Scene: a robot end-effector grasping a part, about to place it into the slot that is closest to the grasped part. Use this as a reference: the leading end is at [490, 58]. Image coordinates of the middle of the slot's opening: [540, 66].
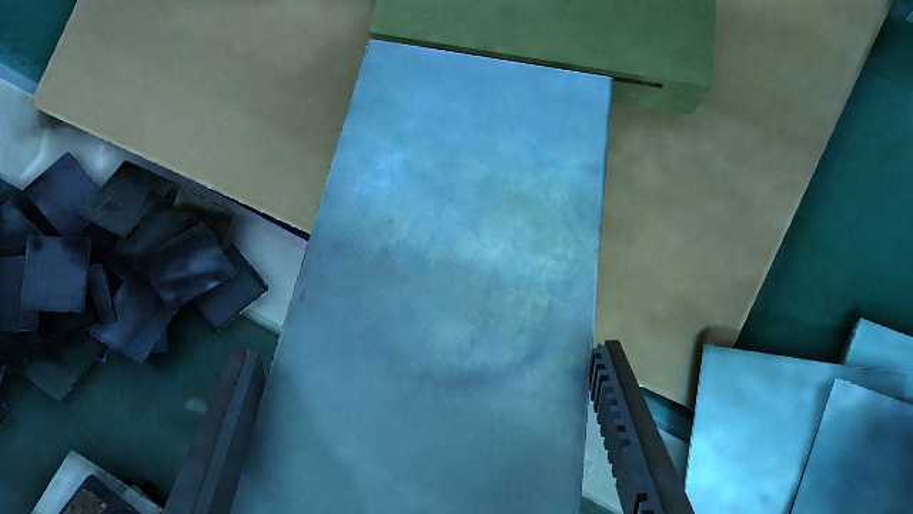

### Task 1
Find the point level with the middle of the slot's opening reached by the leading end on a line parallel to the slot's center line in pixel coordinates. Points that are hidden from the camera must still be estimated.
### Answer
[491, 50]

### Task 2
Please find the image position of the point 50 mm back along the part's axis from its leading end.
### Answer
[466, 187]

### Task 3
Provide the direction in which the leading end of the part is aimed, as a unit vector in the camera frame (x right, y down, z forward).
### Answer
[0.16, -0.87, 0.46]

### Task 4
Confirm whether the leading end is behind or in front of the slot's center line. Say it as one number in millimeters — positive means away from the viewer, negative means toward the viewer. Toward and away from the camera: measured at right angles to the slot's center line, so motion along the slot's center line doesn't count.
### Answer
-5

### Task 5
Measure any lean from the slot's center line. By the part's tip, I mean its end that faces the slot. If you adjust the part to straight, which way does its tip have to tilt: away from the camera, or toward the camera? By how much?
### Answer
Toward the camera, 8 degrees

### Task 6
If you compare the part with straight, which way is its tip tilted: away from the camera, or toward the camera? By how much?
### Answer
Away from the camera, 8 degrees

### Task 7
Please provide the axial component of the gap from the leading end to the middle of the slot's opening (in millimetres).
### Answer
3 mm
